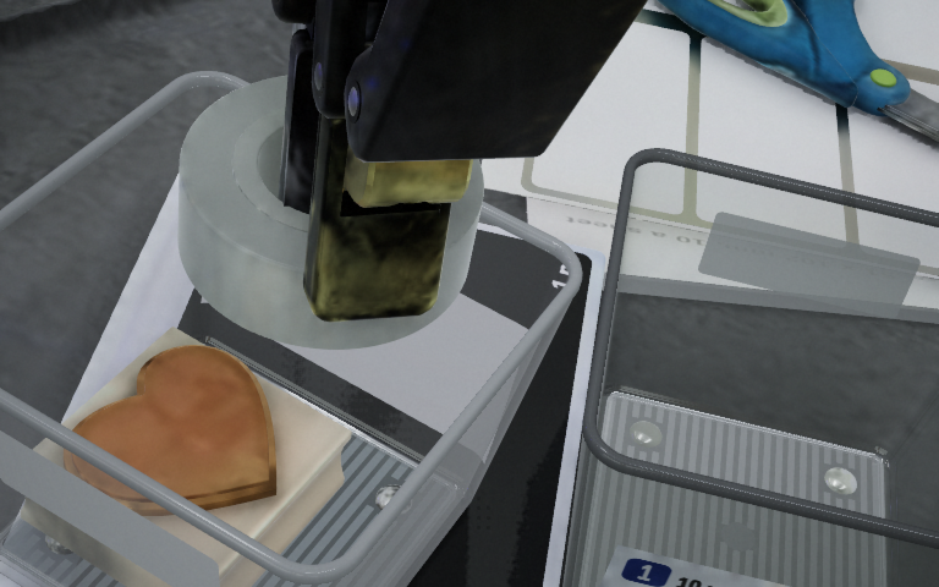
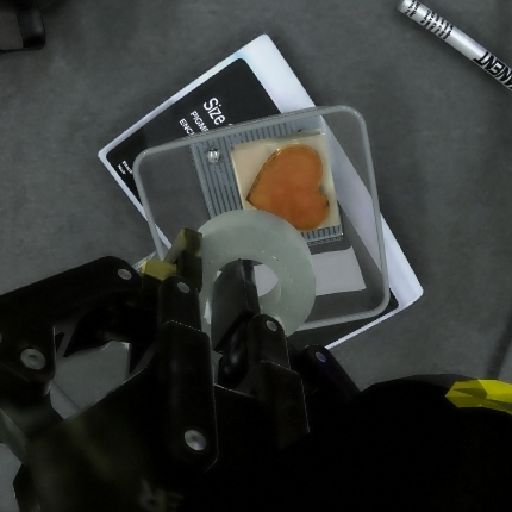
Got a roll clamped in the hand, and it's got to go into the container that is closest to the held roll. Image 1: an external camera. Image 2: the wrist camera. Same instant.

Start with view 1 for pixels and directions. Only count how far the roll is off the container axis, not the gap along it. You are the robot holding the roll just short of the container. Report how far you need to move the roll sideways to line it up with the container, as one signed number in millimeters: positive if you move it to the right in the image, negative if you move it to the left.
-12.2 mm
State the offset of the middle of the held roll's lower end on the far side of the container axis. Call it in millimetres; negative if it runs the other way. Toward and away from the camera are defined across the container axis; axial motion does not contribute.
+1.2
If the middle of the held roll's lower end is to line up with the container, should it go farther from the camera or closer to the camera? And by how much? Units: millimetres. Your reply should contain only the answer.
closer, 1.2 mm
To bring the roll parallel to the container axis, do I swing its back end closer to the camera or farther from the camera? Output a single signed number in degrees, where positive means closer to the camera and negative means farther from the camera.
0
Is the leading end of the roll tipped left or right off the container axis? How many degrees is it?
0°
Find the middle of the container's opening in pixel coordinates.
(254, 284)
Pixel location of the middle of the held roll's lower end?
(325, 243)
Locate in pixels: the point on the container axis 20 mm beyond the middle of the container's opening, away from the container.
(261, 206)
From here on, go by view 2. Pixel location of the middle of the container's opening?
(267, 238)
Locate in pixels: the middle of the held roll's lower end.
(248, 269)
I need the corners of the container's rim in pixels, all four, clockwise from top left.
(131, 158), (357, 107), (387, 310), (192, 344)
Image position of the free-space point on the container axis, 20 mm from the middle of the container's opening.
(267, 258)
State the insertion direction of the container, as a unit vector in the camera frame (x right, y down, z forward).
[0.10, -0.38, 0.92]
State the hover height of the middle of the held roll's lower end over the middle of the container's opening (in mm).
11.6 mm
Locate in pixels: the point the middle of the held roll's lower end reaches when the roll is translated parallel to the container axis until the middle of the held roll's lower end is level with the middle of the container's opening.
(249, 257)
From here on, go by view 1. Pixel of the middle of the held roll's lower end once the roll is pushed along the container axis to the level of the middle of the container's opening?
(319, 286)
